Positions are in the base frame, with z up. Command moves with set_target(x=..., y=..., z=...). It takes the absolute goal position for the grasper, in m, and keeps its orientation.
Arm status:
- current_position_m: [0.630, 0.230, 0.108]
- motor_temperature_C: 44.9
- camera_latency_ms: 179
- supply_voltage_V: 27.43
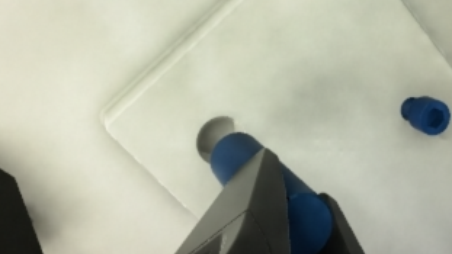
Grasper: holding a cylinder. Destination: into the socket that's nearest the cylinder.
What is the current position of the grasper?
[0.630, 0.230, 0.108]

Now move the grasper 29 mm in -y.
set_target(x=0.630, y=0.201, z=0.108)
